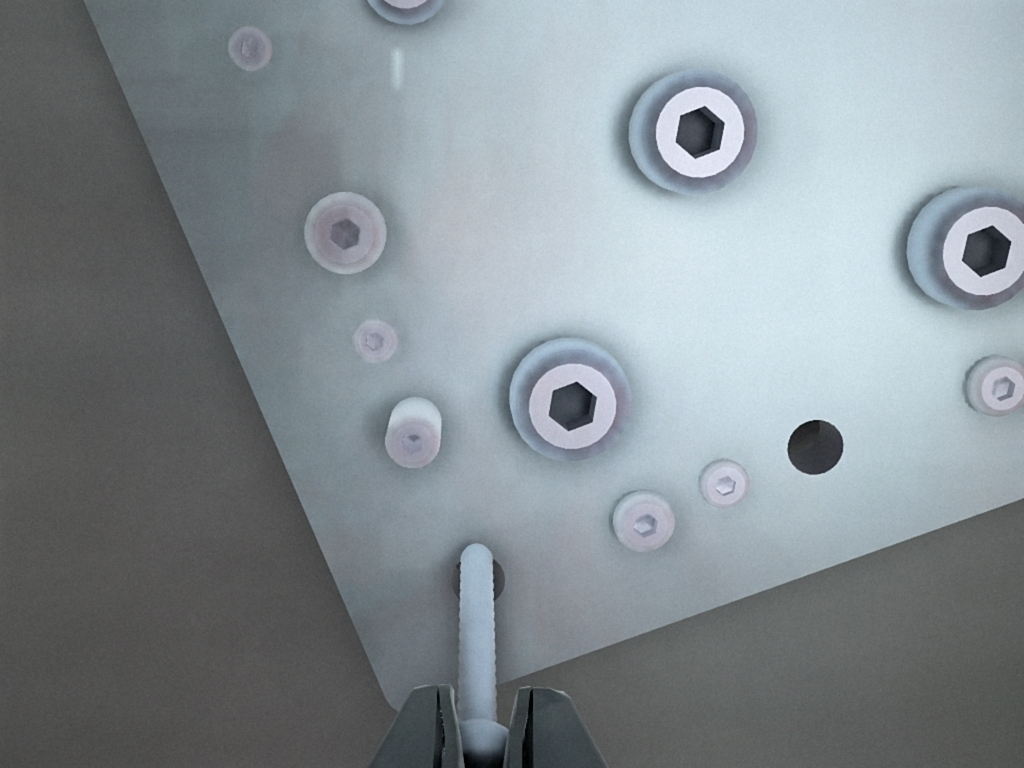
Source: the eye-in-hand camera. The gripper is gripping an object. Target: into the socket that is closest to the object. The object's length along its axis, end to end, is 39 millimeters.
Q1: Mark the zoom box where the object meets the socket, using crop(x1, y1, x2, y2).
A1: crop(340, 450, 600, 710)
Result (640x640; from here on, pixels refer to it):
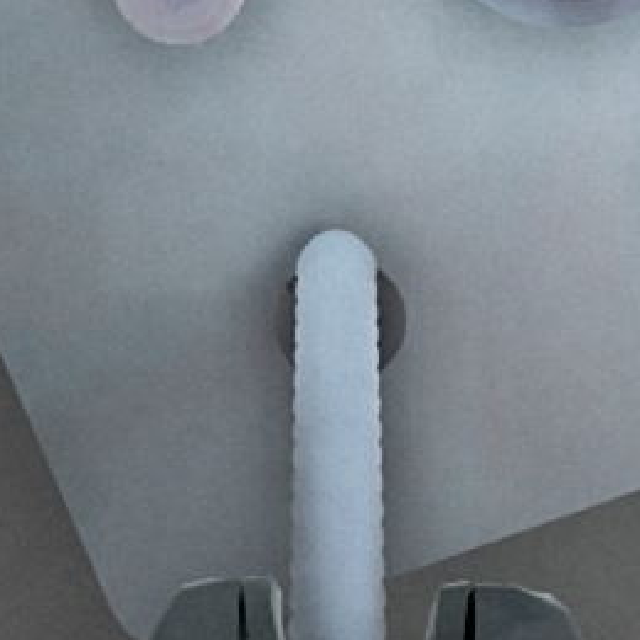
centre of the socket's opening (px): [339, 321]
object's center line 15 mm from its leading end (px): [337, 442]
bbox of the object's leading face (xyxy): [296, 223, 375, 293]
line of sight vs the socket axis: 20.7 degrees
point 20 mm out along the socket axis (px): [346, 508]
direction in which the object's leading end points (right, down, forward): [-0.03, -0.35, 0.94]
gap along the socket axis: 0.15 cm
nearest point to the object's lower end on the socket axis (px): [340, 334]
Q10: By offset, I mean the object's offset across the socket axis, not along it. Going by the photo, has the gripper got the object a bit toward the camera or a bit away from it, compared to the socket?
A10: A bit toward the camera, 3.5 mm.
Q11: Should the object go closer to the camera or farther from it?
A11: Farther
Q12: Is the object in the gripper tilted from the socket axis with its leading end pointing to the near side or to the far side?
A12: near side
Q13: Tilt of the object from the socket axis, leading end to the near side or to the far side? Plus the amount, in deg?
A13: 8.9 degrees to the near side
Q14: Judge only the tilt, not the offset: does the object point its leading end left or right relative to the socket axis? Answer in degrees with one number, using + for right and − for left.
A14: +0.9
